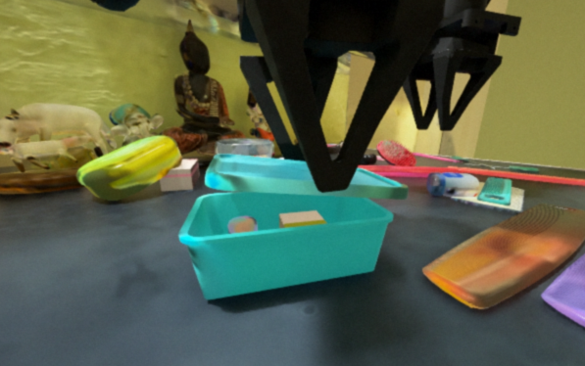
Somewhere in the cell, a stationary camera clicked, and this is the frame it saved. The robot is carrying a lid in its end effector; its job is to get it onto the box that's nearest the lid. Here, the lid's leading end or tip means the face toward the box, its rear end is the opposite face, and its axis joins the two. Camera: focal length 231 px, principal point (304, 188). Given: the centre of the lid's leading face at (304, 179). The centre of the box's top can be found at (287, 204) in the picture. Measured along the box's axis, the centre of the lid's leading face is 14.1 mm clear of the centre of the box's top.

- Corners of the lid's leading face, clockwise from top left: (214, 161), (355, 173), (415, 200), (201, 189)
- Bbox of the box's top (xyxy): [171, 185, 402, 244]
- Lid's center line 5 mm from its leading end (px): (305, 171)
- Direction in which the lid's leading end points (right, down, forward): [-0.14, 0.96, 0.24]
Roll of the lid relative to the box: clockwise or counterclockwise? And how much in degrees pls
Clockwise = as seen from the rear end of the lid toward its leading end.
Counterclockwise, 1°
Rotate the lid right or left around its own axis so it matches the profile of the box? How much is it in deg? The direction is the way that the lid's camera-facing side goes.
Left, 1°
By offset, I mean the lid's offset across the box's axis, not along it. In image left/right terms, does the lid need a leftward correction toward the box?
Yes
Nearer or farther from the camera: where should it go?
nearer
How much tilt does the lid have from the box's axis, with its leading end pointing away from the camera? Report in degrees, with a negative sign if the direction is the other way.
-2
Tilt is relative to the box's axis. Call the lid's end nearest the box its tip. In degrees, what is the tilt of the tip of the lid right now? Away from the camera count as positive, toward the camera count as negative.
-2°
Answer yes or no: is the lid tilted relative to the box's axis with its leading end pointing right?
No
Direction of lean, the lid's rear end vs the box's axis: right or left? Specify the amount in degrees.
Right, 7°
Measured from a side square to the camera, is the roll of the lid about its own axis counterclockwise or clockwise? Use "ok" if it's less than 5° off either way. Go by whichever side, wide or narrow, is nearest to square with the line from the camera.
Counterclockwise
